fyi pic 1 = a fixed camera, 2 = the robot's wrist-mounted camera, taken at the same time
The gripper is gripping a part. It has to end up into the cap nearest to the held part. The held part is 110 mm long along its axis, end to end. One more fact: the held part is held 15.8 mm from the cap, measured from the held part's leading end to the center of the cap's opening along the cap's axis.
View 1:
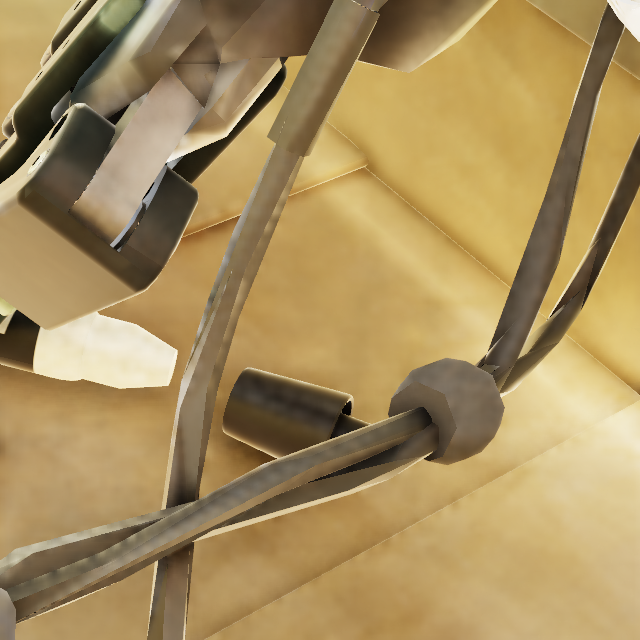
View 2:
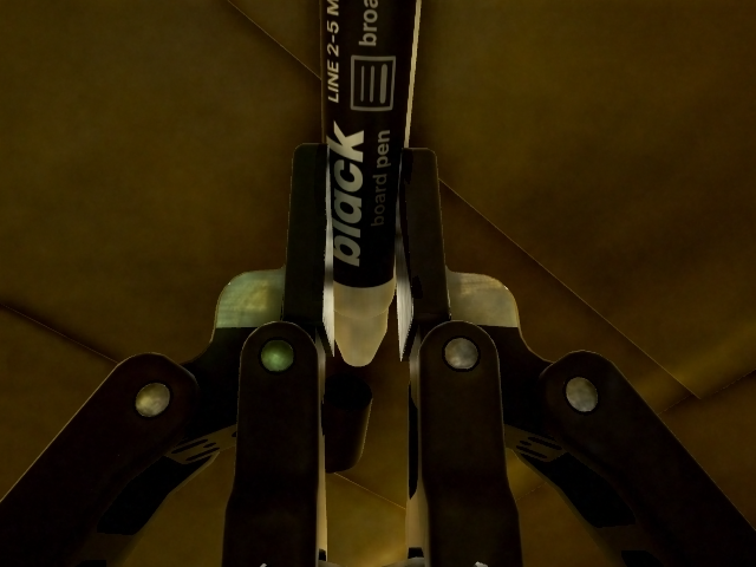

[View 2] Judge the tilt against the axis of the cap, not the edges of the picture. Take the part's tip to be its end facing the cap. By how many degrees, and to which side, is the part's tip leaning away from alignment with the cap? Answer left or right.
10 degrees, right
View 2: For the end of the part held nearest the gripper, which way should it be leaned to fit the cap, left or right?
right
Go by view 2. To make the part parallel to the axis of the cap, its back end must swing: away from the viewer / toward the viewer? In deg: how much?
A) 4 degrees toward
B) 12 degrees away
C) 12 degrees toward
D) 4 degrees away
D
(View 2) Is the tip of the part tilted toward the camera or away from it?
away
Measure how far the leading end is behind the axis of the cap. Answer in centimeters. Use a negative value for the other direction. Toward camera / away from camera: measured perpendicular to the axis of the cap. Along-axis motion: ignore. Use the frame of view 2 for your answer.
-0.2
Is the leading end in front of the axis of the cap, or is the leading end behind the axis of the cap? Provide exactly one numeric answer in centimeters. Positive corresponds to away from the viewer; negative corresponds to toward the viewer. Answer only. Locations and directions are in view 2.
-0.2
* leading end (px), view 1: [172, 367]
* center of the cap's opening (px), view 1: [237, 400]
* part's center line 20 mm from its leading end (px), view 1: [83, 344]
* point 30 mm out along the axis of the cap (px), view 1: [112, 354]
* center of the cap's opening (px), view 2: [346, 392]
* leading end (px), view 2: [357, 356]
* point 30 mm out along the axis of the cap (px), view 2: [368, 308]
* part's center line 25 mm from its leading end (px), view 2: [360, 279]
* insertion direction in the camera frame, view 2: [-0.22, 0.82, 0.53]
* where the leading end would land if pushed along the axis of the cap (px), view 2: [346, 398]
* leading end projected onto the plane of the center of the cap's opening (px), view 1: [238, 392]
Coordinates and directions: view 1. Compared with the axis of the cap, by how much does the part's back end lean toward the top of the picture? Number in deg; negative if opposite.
-6
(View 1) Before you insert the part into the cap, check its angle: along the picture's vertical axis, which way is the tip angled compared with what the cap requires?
Up
